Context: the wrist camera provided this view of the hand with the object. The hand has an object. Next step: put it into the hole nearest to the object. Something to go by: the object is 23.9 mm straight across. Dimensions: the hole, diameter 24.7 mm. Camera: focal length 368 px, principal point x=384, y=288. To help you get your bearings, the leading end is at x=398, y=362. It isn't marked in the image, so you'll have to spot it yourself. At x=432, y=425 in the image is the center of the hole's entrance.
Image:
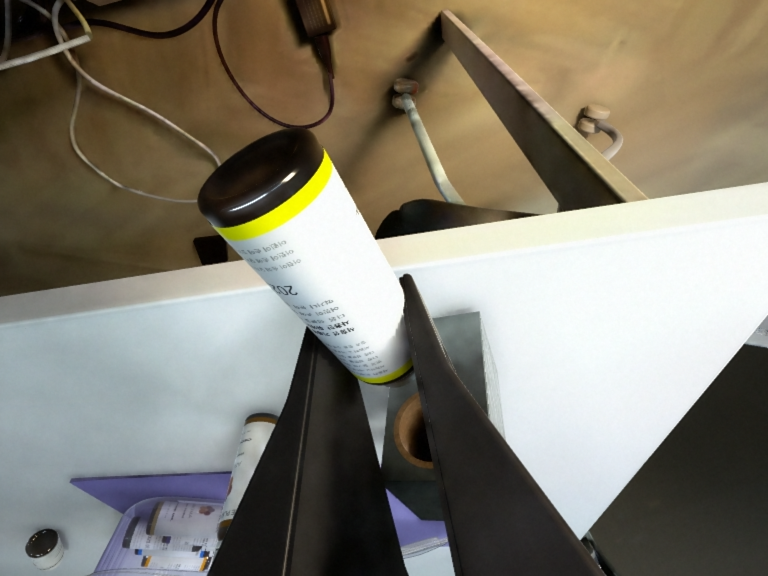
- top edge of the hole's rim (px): x=429, y=393
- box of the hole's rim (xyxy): [399, 393, 467, 461]
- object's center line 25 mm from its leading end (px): x=363, y=315
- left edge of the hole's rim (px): x=399, y=430
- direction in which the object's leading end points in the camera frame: [0.38, 0.62, 0.68]
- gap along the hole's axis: 35 mm
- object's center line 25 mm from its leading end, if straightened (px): x=365, y=310
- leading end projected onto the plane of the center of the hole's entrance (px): x=430, y=414
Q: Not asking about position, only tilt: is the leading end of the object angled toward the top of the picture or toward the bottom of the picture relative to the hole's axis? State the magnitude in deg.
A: 3° up
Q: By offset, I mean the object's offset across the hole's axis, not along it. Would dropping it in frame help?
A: Yes
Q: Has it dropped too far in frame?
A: No
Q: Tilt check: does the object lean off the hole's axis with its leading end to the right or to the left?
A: right
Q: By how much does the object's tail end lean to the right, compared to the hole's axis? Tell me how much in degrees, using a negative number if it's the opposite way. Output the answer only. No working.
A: -2
